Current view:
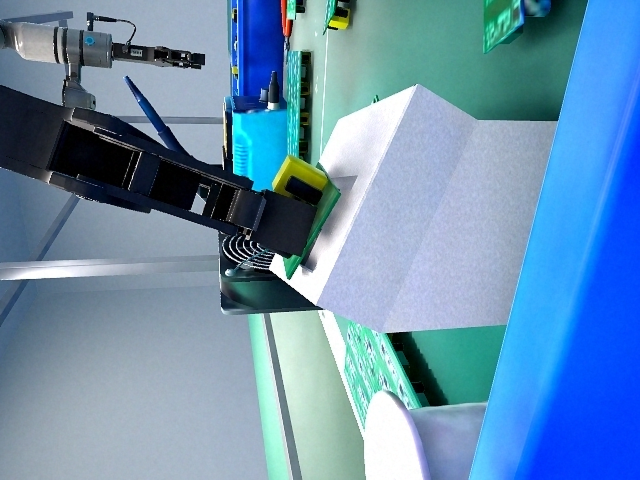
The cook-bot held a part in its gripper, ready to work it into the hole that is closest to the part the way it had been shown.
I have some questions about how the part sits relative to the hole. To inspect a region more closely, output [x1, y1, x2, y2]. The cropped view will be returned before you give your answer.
[240, 130, 430, 320]
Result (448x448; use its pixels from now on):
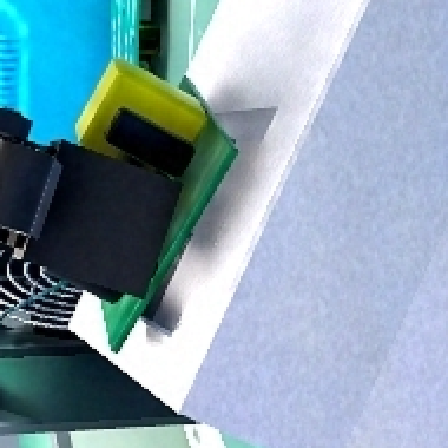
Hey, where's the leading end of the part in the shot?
(157, 204)
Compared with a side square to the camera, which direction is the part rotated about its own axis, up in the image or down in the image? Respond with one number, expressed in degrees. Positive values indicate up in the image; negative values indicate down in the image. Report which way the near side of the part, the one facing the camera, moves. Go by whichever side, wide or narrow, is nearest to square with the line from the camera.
-13
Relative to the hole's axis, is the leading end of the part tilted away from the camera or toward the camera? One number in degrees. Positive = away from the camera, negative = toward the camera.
1
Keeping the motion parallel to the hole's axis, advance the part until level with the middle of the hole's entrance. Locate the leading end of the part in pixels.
(179, 215)
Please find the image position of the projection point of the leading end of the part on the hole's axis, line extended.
(158, 202)
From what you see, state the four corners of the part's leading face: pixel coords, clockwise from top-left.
(190, 78), (239, 151), (117, 355), (94, 245)
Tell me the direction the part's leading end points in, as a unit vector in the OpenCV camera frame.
[0.85, 0.43, 0.30]
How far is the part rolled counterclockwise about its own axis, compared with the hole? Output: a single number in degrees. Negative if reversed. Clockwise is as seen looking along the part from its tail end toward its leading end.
-17
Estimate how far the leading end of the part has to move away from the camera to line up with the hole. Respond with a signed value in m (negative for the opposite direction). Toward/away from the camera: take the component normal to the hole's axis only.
0.0003
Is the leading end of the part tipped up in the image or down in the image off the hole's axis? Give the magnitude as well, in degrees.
down, 1°
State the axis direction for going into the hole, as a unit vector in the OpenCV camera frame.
[0.87, 0.41, 0.28]
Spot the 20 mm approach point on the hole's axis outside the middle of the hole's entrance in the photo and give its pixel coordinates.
(72, 160)
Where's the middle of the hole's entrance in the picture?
(180, 213)
